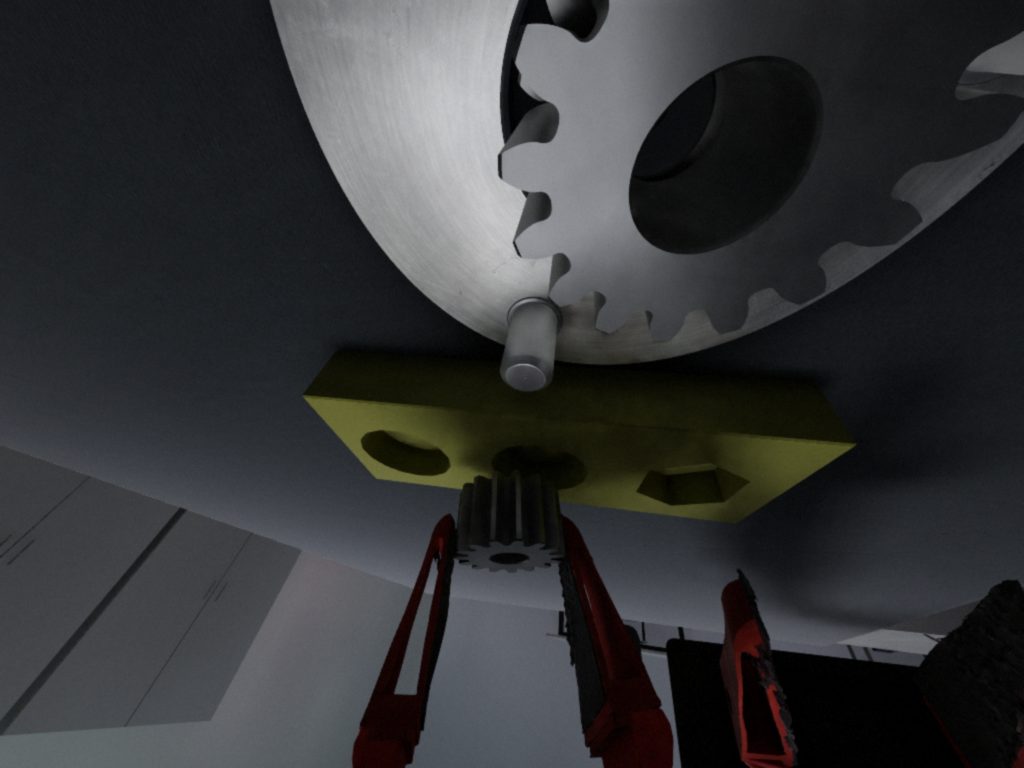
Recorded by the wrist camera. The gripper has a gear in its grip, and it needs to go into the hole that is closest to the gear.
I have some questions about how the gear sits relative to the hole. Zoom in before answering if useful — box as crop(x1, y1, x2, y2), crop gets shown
crop(390, 370, 640, 620)
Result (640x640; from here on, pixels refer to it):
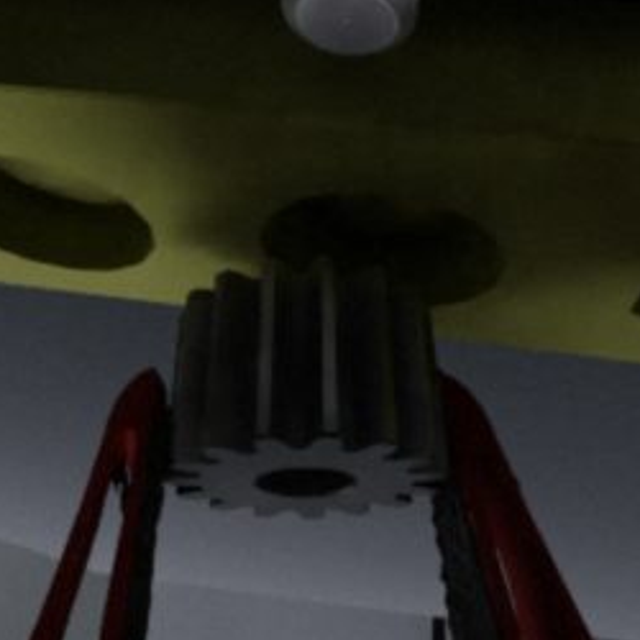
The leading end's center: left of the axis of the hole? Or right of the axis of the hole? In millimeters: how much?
Left, 12 mm
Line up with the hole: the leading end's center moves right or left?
Right
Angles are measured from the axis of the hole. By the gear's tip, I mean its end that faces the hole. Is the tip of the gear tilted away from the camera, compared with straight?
Yes
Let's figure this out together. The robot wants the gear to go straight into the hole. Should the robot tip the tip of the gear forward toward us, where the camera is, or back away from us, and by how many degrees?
Forward toward us, 3 degrees.
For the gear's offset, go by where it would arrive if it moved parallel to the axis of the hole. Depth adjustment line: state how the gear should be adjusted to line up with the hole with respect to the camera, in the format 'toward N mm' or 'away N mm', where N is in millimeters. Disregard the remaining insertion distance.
toward 4 mm
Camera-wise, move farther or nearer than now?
Nearer
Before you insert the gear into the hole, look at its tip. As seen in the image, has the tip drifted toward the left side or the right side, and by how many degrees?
The left side, 9 degrees
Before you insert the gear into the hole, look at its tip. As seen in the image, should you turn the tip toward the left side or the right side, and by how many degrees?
The right side, 9 degrees
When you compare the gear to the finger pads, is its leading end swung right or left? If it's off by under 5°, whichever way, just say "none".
none
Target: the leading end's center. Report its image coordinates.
(305, 316)
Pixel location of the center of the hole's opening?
(380, 256)
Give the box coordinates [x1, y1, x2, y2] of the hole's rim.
[259, 192, 505, 307]
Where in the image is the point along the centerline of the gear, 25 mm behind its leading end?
(305, 478)
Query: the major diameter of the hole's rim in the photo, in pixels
247 px
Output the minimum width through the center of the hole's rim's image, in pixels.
111 px
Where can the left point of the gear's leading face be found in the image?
(181, 315)
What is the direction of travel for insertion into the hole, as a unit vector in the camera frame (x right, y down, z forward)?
[0.15, -0.75, 0.65]
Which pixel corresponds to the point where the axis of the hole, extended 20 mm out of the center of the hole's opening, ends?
(369, 373)
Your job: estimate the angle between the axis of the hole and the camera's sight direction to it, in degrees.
64°
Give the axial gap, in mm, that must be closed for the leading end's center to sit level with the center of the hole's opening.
11 mm
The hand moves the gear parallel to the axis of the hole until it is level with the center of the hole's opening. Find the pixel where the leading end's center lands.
(314, 256)
